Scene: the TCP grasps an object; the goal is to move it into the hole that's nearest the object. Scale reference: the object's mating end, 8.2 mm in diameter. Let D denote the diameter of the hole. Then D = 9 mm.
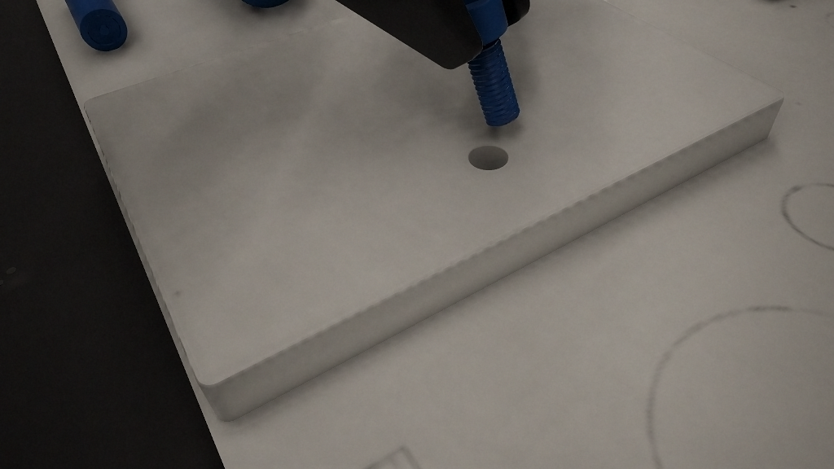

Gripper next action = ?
Tilt the object's top 17.2° right and 5.5° towards the camera, pivoting on its bottom. Move the object 3.0 mm left and 7.7 mm towards the camera. Then guide it straight in.
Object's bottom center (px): (503, 117)
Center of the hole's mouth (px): (488, 156)
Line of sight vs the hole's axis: 51.4°
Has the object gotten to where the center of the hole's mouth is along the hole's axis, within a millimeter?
No
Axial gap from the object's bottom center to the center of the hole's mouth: 5.5 mm
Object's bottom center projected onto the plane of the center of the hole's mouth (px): (502, 137)
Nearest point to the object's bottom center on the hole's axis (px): (489, 137)
